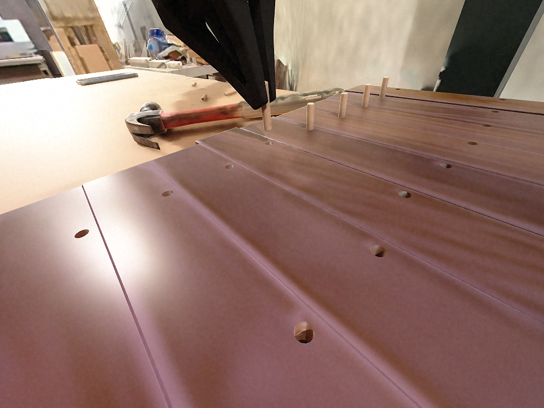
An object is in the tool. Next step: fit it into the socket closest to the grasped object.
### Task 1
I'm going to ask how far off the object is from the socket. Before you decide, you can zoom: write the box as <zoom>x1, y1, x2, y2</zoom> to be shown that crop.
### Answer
<zoom>210, 80, 310, 180</zoom>
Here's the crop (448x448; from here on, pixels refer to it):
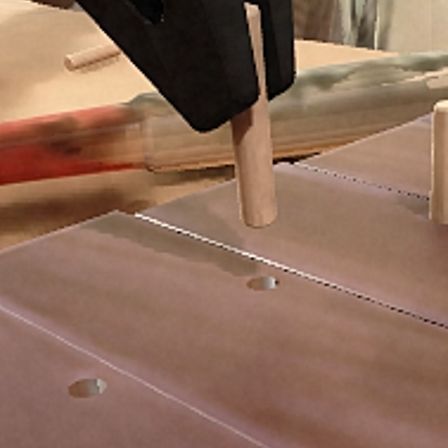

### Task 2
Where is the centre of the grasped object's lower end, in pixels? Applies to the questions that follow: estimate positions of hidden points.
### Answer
(259, 220)

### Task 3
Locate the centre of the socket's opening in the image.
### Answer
(262, 283)

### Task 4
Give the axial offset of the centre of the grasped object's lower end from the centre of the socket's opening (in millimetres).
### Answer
10.5 mm

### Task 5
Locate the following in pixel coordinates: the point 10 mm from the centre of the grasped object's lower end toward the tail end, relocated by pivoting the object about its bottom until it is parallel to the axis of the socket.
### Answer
(253, 154)

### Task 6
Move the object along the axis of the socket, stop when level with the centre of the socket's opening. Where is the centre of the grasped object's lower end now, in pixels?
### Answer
(264, 285)

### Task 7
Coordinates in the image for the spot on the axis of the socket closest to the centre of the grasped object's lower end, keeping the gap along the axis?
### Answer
(257, 219)

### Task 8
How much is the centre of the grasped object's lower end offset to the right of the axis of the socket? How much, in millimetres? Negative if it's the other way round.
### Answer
0.2

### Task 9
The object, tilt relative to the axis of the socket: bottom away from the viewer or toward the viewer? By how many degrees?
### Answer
Away, 6°

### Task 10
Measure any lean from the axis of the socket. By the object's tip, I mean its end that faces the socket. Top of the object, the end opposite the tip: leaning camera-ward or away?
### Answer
Camera-ward

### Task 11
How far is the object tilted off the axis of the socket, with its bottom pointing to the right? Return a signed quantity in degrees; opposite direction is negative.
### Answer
1
